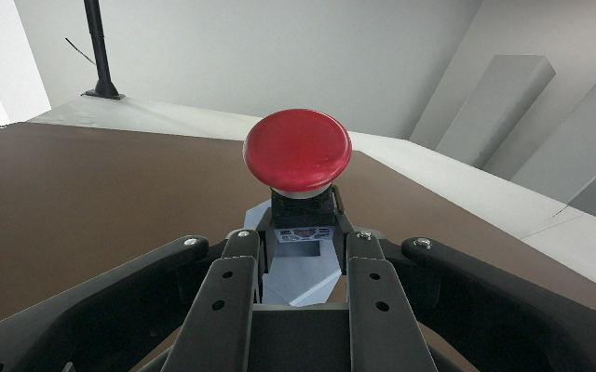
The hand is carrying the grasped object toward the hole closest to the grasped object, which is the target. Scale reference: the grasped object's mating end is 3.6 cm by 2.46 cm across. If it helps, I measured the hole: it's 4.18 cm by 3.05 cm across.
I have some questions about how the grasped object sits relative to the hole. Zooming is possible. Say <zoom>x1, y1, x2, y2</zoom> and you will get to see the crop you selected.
<zoom>230, 70, 450, 290</zoom>
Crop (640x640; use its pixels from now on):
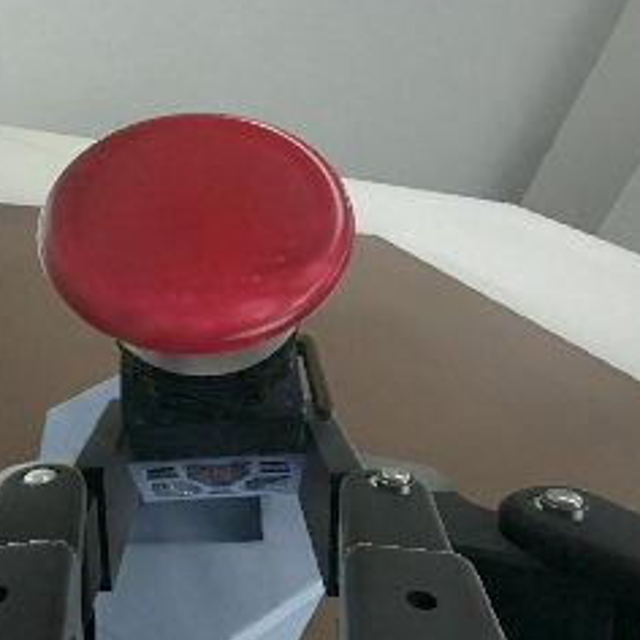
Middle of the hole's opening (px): [176, 480]
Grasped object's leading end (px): [218, 452]
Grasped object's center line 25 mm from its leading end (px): [210, 403]
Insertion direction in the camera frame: [0.08, 0.58, 0.81]
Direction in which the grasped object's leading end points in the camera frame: [0.09, 0.56, 0.82]
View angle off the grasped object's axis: 23°
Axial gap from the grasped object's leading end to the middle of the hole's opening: 8.2 mm
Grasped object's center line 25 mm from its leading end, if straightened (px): [212, 402]
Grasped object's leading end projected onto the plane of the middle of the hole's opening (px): [219, 465]
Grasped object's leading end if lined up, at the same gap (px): [172, 467]
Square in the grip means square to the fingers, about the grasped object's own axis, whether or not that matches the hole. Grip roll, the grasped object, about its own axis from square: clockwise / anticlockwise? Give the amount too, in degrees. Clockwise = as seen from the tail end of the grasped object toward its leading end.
2° anticlockwise
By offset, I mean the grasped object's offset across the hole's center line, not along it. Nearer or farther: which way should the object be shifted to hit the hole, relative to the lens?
Nearer
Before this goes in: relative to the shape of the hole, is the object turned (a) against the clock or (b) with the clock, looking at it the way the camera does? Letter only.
a
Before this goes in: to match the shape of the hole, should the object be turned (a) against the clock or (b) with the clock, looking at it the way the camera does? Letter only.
b
